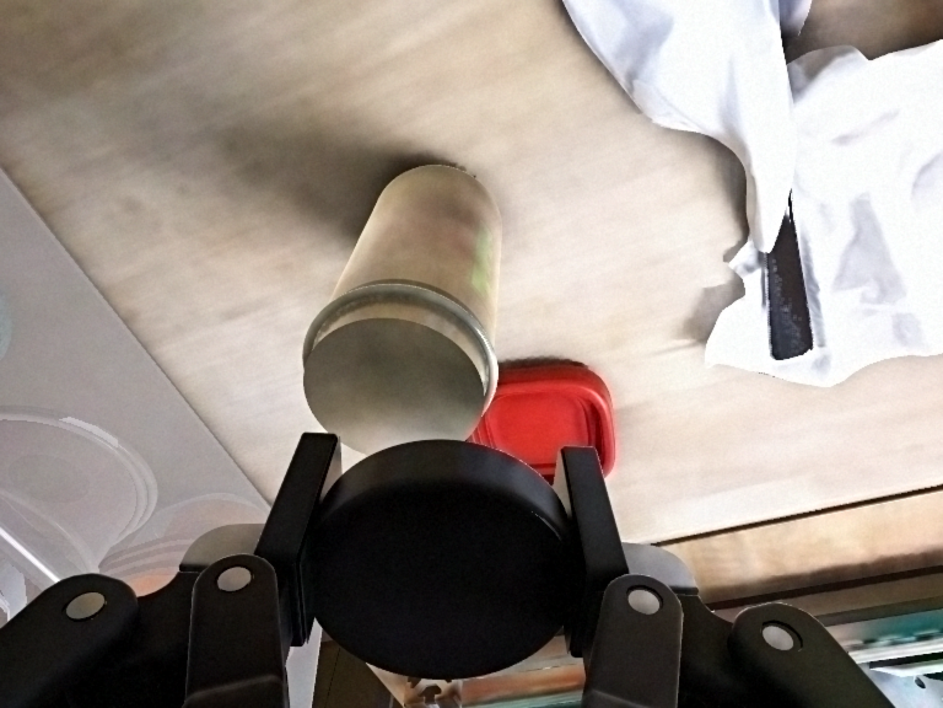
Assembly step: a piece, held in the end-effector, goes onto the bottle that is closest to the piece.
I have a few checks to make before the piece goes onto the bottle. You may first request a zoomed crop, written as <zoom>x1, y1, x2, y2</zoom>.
<zoom>80, 138, 650, 708</zoom>
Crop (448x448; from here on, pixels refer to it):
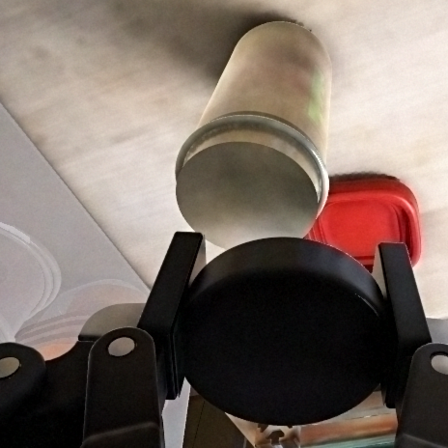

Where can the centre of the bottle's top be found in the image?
[246, 202]

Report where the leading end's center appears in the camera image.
[285, 319]

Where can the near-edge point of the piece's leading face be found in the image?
[304, 237]

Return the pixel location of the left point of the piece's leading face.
[184, 304]

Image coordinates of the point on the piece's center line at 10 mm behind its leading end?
[283, 350]

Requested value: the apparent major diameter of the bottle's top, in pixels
144 px

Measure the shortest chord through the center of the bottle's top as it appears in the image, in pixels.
110 px

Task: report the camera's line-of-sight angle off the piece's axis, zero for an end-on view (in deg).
43°

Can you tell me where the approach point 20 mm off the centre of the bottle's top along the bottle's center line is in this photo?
[235, 246]

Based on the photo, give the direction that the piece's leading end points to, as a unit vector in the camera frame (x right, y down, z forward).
[0.00, -0.45, 0.89]

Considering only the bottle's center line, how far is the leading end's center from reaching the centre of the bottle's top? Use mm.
42.0 mm

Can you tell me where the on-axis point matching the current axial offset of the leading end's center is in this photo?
[218, 308]

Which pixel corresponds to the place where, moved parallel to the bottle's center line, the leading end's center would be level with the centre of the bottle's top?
[299, 211]

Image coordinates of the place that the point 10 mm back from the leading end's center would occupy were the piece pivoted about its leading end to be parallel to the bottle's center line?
[281, 354]

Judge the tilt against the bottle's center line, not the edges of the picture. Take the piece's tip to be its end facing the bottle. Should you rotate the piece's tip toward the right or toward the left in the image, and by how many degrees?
Toward the right, 2°

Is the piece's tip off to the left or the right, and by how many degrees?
The left, 2°

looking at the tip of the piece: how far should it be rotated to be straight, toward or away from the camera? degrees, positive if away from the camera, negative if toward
-9°

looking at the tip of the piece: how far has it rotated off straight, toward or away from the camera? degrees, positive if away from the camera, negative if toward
+9°
